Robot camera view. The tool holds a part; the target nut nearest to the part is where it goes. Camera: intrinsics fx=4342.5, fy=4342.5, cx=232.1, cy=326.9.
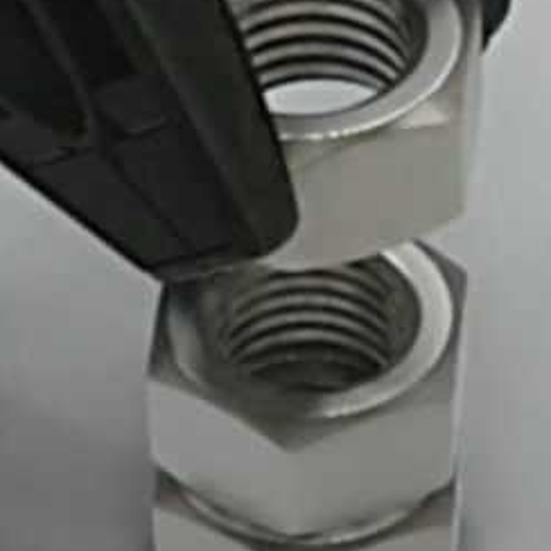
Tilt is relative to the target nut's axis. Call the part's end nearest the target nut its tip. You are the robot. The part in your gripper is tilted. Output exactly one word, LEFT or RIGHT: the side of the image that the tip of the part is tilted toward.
RIGHT

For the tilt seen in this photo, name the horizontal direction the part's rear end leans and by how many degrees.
Left, 3°
